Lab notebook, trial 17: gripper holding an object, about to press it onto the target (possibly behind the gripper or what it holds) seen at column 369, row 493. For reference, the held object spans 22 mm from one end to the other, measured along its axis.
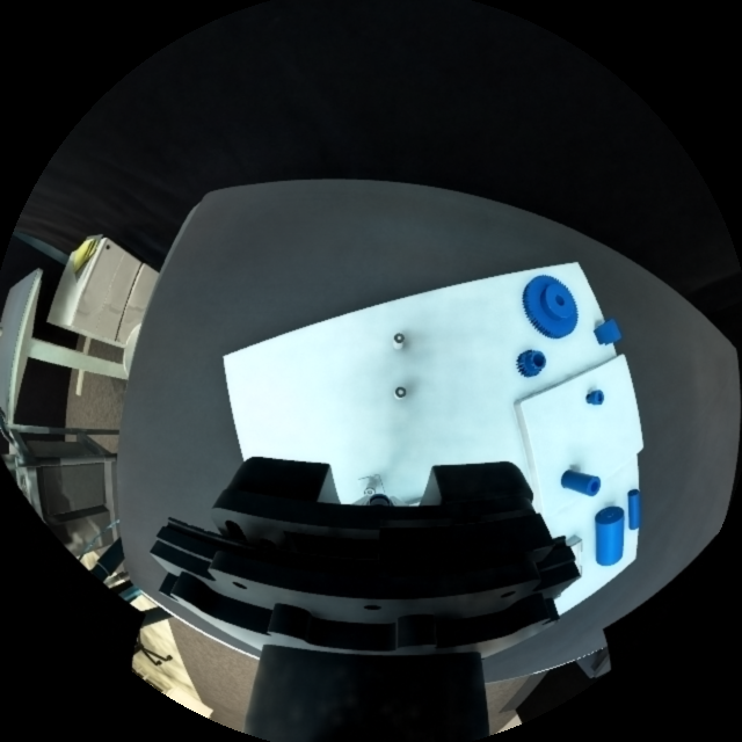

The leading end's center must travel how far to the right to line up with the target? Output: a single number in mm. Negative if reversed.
-7.3
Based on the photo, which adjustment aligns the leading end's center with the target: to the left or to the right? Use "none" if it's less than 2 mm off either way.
left
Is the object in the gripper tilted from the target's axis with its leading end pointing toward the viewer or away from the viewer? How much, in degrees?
Can't tell exactly from this view: probably between 47 deg toward and 0 deg. I'd look again from closer, or from another side.
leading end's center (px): (379, 503)
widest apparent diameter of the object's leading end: 23 px
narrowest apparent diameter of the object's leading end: 19 px
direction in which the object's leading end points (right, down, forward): [0.06, 0.02, 1.00]
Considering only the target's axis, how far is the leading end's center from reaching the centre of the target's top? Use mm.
Hard to tell from this far: probably 7 to 28 mm. A closer look would settle it.
